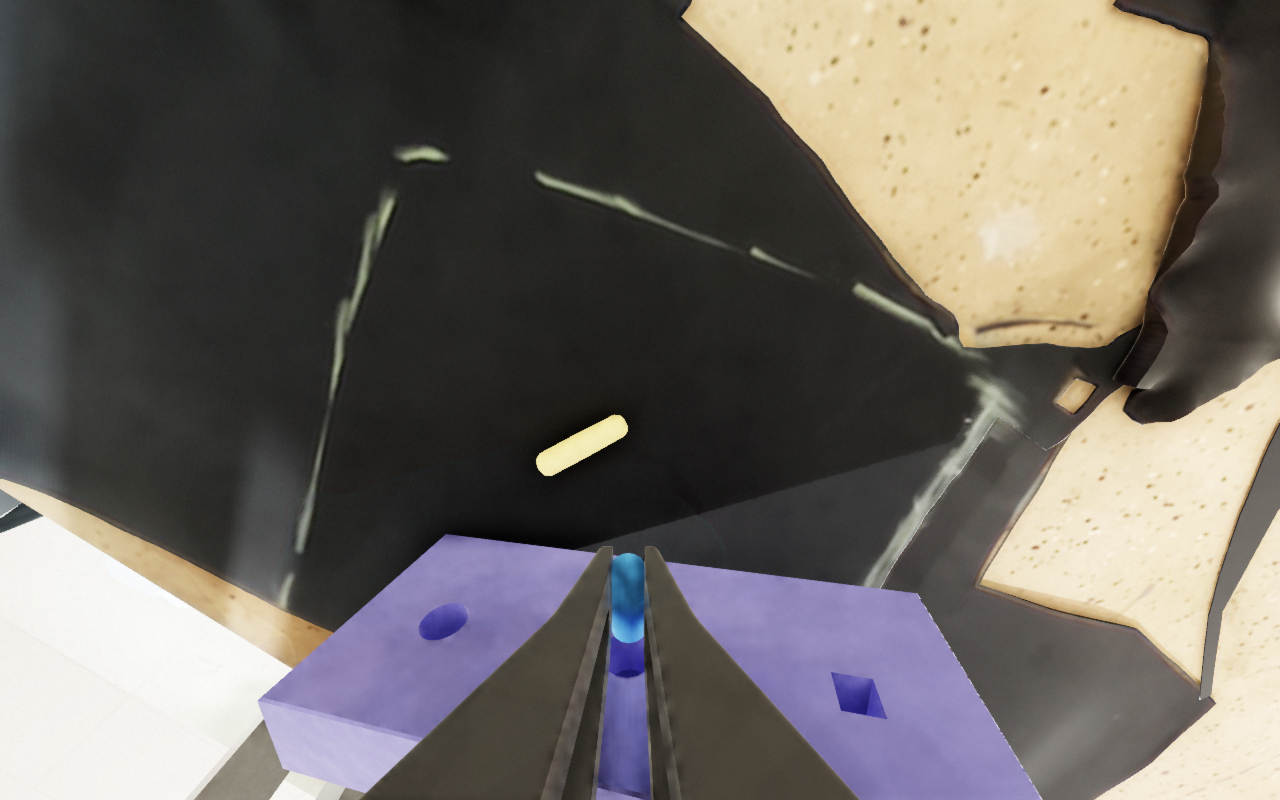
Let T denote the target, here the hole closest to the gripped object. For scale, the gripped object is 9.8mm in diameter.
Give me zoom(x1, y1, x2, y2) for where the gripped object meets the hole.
zoom(500, 510, 740, 750)
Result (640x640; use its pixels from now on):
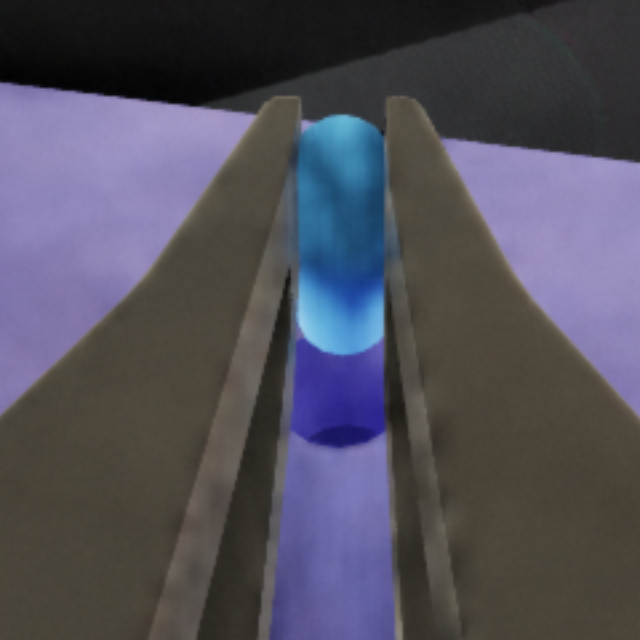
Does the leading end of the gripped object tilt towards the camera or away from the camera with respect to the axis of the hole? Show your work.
Leading end at (345, 319)
20 mm back along its center line: (341, 180)
If it were straight, that would be at (339, 157)
The difference has a component of 21.7 px towards the camera
At about 7.13 px/mm, that's 21.7 / 7.13 = 3.0 mm
Its tail end leans asin(3.0 / 20) = 9° that way, so its leading end points away from the camera
So: Away
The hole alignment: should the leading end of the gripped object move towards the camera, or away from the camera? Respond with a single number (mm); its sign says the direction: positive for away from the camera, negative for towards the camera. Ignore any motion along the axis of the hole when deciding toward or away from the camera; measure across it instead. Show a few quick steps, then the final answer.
Leading end at (345, 319), hole at (341, 382)
Gap along the axis ≈ 12.7 mm
Pushed straight in, it lands at (348, 414)
Its miss has a component of 32.8 px towards the camera
Scale that way ≈ 8.28 px/mm
Offset = 32.8 / 8.28 = 4.0 mm
So: 4.0
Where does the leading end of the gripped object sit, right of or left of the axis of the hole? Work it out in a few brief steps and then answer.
Leading end at (345, 319), hole at (341, 382)
Gap along the axis ≈ 12.7 mm
Pushed straight in, it lands at (348, 414)
Its miss has a component of 6.2 px right
Scale that way ≈ 9.19 px/mm
Offset = 6.2 / 9.19 = 0.7 mm
So: Right
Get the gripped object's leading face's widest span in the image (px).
92
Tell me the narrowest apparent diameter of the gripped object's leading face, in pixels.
85
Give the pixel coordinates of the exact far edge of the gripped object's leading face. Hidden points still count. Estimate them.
(343, 277)
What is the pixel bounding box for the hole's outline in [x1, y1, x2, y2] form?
[272, 324, 410, 448]
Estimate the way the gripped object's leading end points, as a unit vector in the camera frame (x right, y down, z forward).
[0.01, 0.91, 0.42]
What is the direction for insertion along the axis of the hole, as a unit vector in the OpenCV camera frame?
[0.02, 0.96, 0.28]
